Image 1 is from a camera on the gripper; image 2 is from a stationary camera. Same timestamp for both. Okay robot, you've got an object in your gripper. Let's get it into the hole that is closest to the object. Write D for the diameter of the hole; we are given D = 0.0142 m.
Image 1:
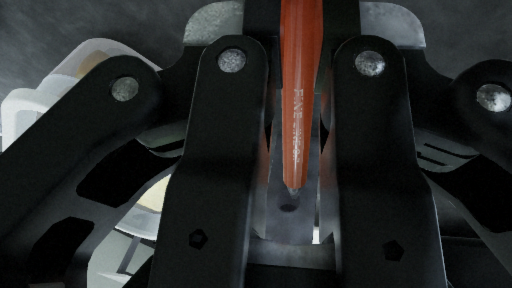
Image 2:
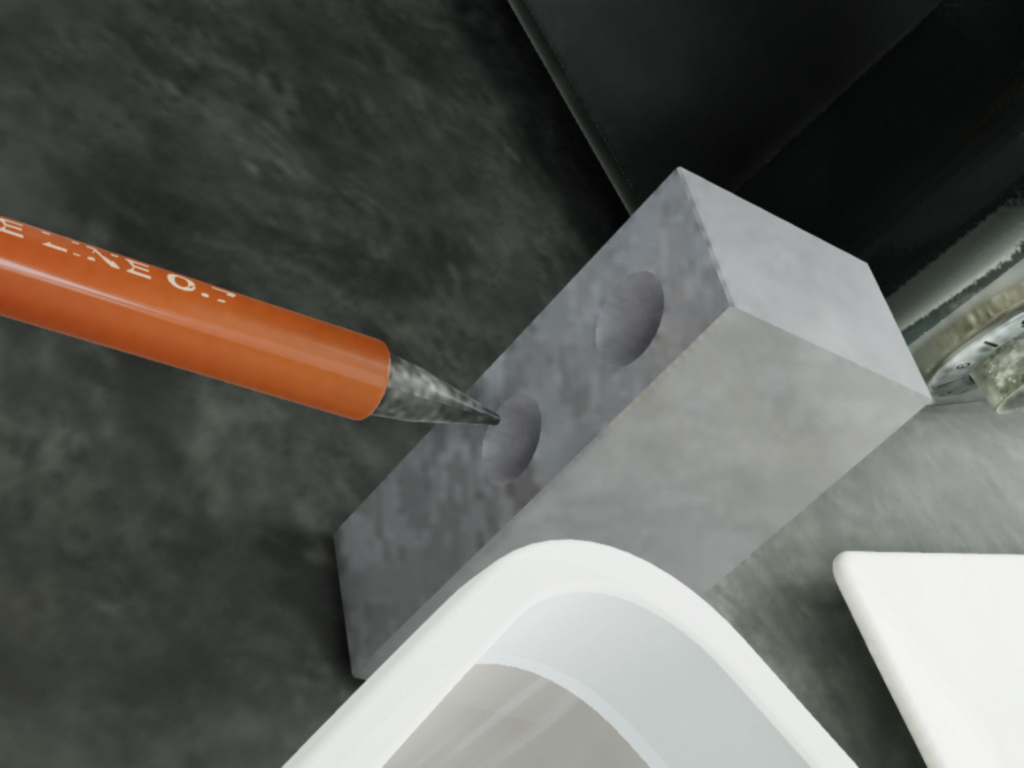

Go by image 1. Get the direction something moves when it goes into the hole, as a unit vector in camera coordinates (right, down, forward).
[0.09, 0.56, 0.82]

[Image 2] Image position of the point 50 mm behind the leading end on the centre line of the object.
(191, 325)

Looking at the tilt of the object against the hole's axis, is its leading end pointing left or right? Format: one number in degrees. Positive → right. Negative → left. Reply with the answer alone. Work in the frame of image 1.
-0.6

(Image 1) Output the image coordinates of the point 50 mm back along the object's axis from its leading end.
(295, 146)

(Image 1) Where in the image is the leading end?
(294, 199)

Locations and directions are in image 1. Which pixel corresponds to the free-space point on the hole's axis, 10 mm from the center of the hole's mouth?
(287, 192)

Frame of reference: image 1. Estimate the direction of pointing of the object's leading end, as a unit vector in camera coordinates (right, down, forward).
[0.08, 0.61, 0.79]

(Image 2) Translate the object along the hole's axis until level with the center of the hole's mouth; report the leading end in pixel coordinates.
(504, 423)

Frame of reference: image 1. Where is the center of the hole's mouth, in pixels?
(287, 200)

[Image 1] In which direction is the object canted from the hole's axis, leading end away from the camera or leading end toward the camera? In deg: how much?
toward, 3.6°

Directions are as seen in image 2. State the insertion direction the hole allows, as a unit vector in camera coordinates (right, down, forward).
[0.78, 0.31, 0.54]

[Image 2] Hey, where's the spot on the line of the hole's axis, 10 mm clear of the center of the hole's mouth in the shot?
(456, 419)

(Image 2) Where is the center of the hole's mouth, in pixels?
(510, 439)

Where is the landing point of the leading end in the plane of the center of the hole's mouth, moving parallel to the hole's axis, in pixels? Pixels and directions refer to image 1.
(294, 200)

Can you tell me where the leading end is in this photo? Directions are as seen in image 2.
(499, 420)
